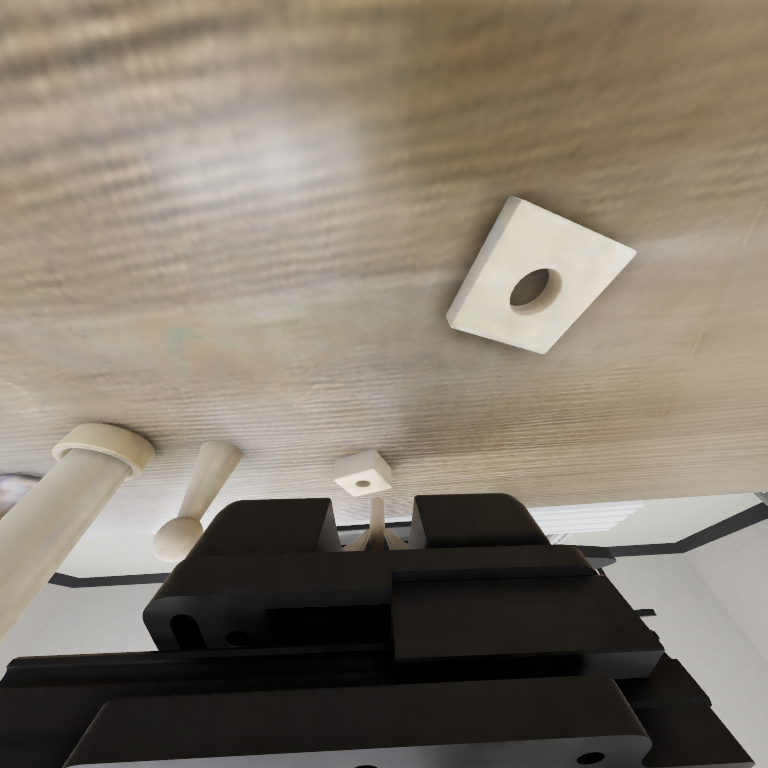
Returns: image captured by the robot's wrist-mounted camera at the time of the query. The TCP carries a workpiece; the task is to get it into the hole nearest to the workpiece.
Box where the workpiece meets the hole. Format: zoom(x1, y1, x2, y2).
zoom(320, 460, 430, 570)
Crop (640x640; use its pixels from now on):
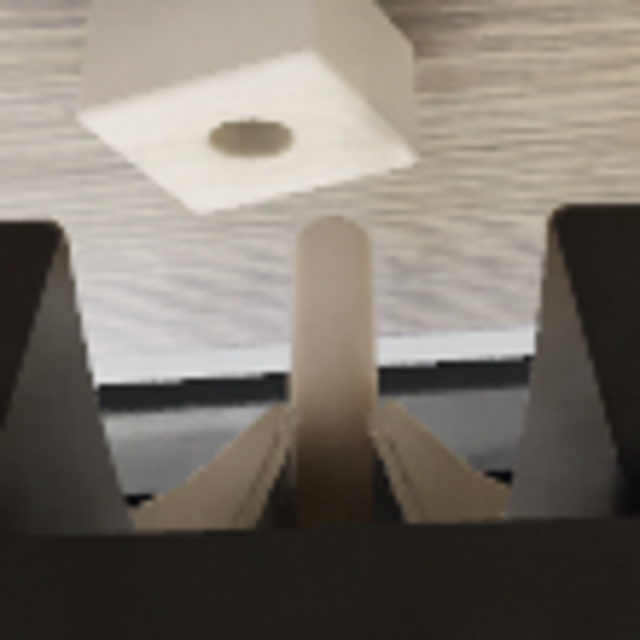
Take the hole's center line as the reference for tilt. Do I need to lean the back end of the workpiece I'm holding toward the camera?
No.
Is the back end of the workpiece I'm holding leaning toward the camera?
Yes.
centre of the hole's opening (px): (251, 141)
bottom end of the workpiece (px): (332, 245)
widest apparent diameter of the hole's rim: 85 px
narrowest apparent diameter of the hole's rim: 39 px
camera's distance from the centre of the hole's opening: 18.3 cm
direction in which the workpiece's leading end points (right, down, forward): [-0.02, -0.36, 0.93]
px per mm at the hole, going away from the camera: 4.1
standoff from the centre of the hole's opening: 11.1 mm
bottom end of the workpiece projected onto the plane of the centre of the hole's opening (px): (332, 147)
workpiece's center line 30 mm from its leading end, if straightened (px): (334, 564)
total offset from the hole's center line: 9.4 mm
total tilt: 22 degrees
